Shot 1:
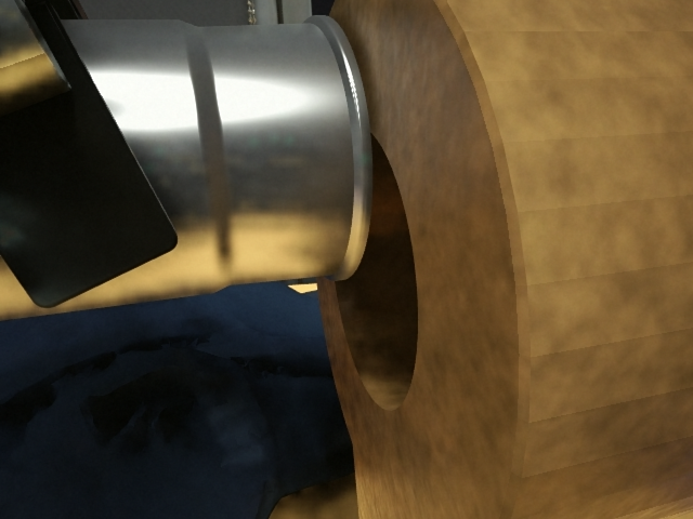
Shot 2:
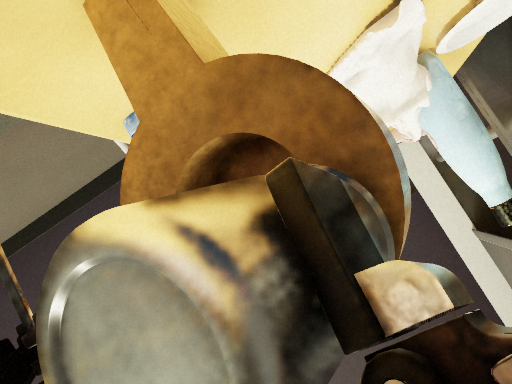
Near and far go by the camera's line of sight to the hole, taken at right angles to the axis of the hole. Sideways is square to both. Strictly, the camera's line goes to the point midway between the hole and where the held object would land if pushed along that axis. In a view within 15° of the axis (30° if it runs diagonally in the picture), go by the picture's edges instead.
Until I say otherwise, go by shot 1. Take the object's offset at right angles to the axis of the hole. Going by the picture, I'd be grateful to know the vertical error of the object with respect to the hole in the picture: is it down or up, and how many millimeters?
Up, 25.5 mm
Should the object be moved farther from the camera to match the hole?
No
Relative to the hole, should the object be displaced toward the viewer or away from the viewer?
Toward the viewer
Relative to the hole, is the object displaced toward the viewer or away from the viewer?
Away from the viewer
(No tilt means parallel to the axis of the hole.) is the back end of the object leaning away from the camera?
no
